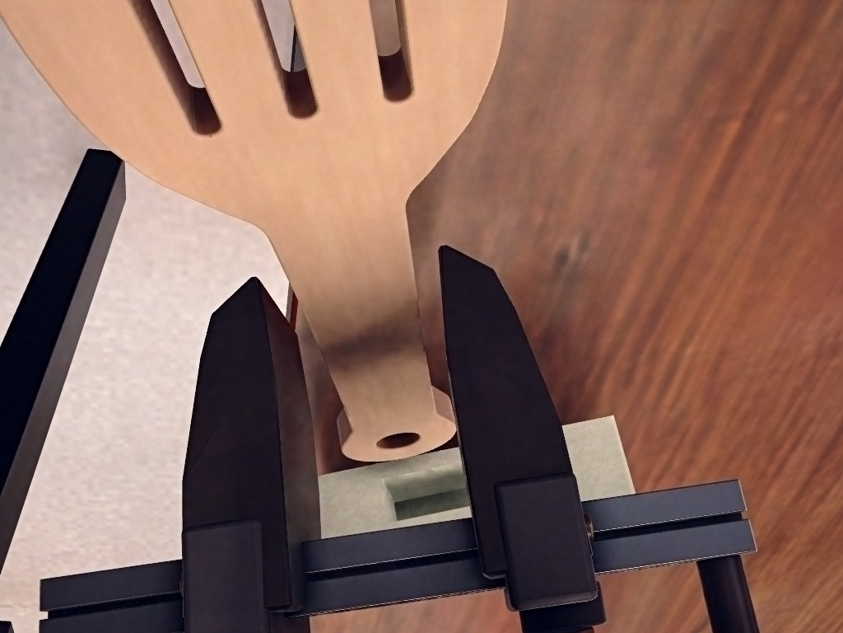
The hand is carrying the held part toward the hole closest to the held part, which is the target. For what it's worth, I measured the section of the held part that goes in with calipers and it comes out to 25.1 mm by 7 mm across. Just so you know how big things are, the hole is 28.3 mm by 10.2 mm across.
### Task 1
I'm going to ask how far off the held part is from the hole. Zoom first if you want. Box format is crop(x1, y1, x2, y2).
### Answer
crop(220, 240, 570, 590)
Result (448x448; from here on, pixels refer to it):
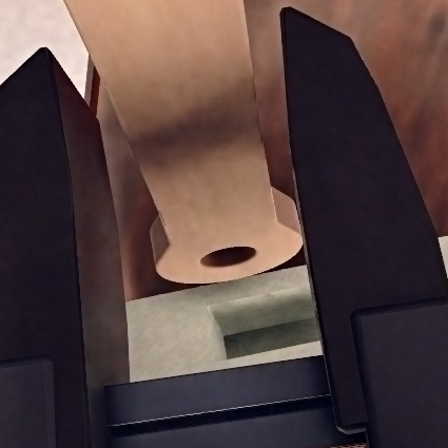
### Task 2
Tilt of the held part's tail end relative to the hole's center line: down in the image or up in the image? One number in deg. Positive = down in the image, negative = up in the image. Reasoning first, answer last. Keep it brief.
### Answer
Leading end at [233, 261]
50 mm back along its center line: [200, 148]
If it were straight, that would be at [207, 186]
The difference has a component of 39.2 px up in the image
At about 7.03 px/mm, that's 39.2 / 7.03 = 5.6 mm
Its tail end leans asin(5.6 / 50) = 6° that way, so its leading end points down in the image
Answer: -6
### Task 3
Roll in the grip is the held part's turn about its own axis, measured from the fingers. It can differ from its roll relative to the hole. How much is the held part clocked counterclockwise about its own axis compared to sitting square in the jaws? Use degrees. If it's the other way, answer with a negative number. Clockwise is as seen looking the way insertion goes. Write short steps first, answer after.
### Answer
Across its leading end, its midline runs from [200, 268] to [265, 254]
Square in the fingers, that would run from [200, 265] to [266, 256]
So it's rolled about 4° counterclockwise
Answer: 4
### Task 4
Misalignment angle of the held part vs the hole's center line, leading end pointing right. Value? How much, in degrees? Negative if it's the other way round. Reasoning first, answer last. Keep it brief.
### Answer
Leading end at [233, 261]
50 mm back along its center line: [200, 148]
If it were straight, that would be at [207, 186]
The difference has a component of 7.2 px left
At about 7.29 px/mm, that's 7.2 / 7.29 = 1.0 mm
Its tail end leans asin(1.0 / 50) = 1° that way, so its leading end points right
Answer: 1
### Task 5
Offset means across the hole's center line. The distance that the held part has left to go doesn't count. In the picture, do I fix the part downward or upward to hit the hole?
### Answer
Fix it downward in the picture.
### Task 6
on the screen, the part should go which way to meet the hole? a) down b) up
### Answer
a
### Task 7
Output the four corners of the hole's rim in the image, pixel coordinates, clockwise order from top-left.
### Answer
[205, 305], [357, 274], [370, 330], [215, 362]
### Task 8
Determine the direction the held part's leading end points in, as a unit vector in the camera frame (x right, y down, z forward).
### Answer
[0.07, 0.45, 0.89]
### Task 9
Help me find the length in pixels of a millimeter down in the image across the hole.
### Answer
5.6
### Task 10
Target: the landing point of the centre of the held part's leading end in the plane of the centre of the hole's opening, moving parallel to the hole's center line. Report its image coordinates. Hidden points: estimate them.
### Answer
[235, 267]
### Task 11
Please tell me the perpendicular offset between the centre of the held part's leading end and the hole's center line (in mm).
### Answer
13.2 mm
